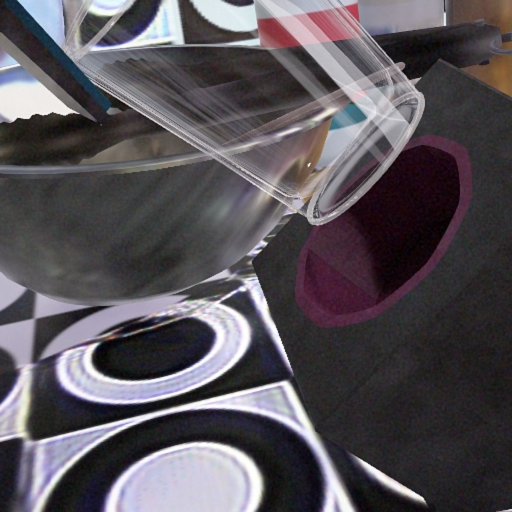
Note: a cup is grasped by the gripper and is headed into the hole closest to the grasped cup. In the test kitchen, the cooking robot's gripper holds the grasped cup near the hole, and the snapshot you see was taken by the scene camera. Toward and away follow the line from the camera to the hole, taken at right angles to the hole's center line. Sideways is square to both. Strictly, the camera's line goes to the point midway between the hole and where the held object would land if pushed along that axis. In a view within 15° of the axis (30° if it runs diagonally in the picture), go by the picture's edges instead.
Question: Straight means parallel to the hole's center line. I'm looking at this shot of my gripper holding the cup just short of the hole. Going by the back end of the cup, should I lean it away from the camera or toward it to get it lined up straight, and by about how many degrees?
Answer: Toward the camera, 13°

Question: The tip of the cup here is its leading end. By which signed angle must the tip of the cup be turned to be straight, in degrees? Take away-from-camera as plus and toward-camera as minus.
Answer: +13°

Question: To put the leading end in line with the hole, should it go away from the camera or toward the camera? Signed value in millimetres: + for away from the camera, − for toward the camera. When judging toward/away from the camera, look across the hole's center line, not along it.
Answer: -20.5

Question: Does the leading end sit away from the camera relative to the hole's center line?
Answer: Yes

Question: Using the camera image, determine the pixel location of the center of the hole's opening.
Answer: x=375, y=227

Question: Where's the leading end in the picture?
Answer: x=365, y=160

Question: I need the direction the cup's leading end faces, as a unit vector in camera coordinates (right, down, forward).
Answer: [0.77, 0.60, 0.22]

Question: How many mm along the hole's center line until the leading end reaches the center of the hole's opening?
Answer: 6.5 mm

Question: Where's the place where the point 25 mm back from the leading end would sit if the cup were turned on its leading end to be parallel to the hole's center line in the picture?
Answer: x=309, y=110

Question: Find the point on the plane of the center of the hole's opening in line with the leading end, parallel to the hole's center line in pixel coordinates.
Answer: x=379, y=172

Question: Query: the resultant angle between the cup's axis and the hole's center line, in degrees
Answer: 13

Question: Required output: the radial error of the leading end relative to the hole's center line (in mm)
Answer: 24.4
